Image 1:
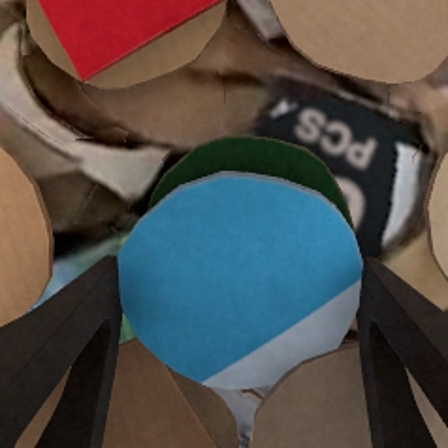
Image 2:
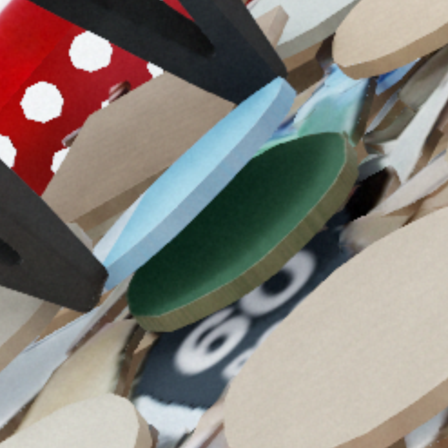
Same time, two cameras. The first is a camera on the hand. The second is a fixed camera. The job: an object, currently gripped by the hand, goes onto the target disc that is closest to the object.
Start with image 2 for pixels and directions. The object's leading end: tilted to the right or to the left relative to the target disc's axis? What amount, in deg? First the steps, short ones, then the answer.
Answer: Leading end at (189, 195)
10 mm back along its center line: (152, 157)
If it were straight, that would be at (157, 155)
The difference has a component of 5.2 px to the left
At about 5.33 px/mm, that's 5.2 / 5.33 = 1.0 mm
Its tail end leans asin(1.0 / 10) = 6° that way, so its leading end points to the right
=> 6° right
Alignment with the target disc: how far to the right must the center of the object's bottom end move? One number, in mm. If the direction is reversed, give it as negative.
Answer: +2.8
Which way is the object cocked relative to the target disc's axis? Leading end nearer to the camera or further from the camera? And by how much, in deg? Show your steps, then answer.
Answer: If it were straight, the object would be seen about 73° from end-on
It's seen about 83° from end-on
Its tail end leans 83 - 73 = 10° further from the camera, so its leading end points nearer to the camera
=> 10° nearer
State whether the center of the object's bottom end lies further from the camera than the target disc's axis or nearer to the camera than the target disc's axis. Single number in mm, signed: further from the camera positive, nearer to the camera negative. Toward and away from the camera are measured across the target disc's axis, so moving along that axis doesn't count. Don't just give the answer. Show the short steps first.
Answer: Leading end at (189, 195), target disc at (231, 223)
Gap along the axis ≈ 6.6 mm
Pushed straight on, it lands at (210, 221)
Its miss has a component of 14.8 px further from the camera
Scale that way ≈ 1.63 px/mm
Offset = 14.8 / 1.63 = 9.1 mm
=> +9.1
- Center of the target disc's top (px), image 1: (249, 242)
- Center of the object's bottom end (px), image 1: (240, 285)
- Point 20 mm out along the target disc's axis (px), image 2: (166, 142)
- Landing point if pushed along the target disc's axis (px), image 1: (239, 278)
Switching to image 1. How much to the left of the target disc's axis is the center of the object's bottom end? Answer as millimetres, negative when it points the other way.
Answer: +2.4
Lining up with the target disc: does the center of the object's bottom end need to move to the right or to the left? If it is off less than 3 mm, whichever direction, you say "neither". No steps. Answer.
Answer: neither
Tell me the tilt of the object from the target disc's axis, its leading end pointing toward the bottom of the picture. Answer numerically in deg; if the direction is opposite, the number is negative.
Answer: -11
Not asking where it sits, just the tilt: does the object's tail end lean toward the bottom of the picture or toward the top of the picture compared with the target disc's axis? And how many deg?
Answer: 11° down
